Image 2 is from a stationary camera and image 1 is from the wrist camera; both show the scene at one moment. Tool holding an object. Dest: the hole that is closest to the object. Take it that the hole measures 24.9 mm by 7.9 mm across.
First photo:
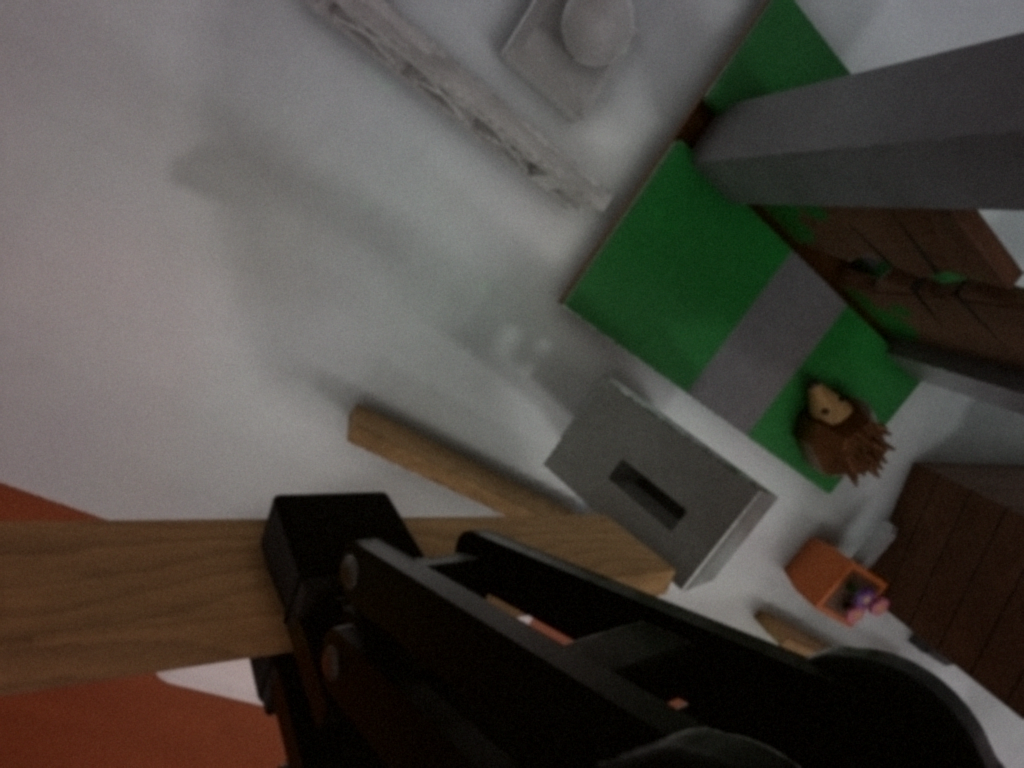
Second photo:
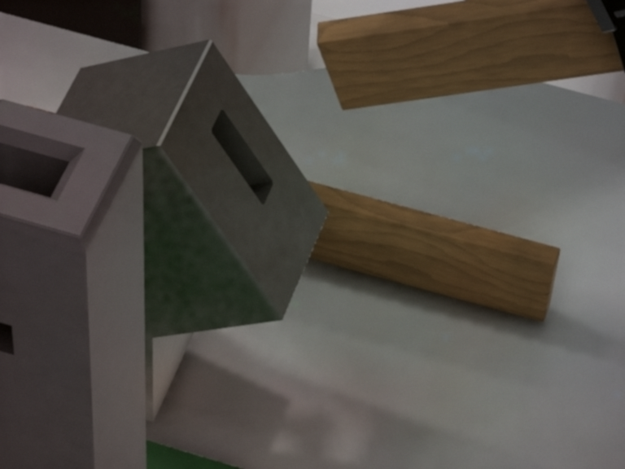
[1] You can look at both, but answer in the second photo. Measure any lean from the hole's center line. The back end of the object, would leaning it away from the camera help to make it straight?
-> No
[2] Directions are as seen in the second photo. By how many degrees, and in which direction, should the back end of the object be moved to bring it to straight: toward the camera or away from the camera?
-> 21°, toward the camera
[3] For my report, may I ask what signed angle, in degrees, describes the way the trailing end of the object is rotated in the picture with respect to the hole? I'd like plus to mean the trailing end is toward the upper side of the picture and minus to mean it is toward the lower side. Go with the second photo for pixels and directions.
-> -3°
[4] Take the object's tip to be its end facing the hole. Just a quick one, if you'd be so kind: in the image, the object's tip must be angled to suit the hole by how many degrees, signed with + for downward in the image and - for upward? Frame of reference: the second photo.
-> +3°
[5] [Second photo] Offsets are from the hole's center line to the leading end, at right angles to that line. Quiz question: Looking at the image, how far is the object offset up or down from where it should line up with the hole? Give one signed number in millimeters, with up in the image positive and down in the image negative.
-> +16.5 mm
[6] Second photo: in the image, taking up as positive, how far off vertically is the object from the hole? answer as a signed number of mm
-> +16.5 mm
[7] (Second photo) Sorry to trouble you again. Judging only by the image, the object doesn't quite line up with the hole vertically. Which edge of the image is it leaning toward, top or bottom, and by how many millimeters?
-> Top, 16.5 mm
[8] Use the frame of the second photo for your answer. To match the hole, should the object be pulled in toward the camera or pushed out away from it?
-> Pushed out
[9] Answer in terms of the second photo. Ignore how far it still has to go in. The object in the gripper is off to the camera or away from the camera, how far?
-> To the camera, 2.7 mm.
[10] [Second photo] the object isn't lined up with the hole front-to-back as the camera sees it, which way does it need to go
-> back, away from the camera
